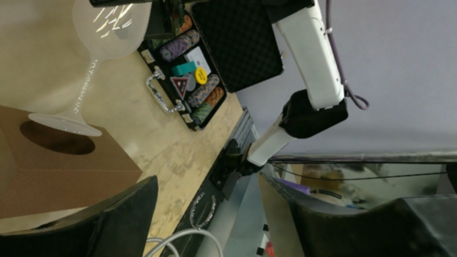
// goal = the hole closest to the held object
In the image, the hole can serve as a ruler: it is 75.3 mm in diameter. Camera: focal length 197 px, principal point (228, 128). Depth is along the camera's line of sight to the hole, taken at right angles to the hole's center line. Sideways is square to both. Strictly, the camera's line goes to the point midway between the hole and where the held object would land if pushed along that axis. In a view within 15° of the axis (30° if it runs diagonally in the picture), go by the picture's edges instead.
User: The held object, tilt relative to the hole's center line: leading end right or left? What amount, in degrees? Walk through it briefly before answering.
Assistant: Leading end at (67, 126)
50 mm back along its center line: (84, 88)
If it were straight, that would be at (88, 92)
The difference has a component of 5.8 px left
At about 1.01 px/mm, that's 5.8 / 1.01 = 5.7 mm
Its rear end leans asin(5.7 / 50) = 7° that way, so its leading end points right
=> right, 7°
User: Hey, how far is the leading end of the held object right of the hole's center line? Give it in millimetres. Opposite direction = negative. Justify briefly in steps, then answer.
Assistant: Leading end at (67, 126), hole at (61, 137)
Gap along the axis ≈ 15.2 mm
Pushed straight in, it lands at (61, 137)
Its miss has a component of 0.0 px left
Scale that way ≈ 1.02 px/mm
Offset = 0.0 / 1.02 = 0.0 mm
=> 0.0
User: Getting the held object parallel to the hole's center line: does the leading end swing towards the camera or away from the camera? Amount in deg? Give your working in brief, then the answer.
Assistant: If it were straight, the held object would be seen about 67° from end-on
It's seen about 81° from end-on
Its rear end leans 81 - 67 = 14° away from the camera, so its leading end points towards the camera
=> away, 14°
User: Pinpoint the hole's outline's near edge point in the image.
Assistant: (53, 150)
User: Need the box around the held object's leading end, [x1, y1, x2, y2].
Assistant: [27, 116, 100, 136]
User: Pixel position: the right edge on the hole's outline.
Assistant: (95, 148)
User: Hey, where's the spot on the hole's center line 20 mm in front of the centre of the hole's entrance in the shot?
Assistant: (69, 123)
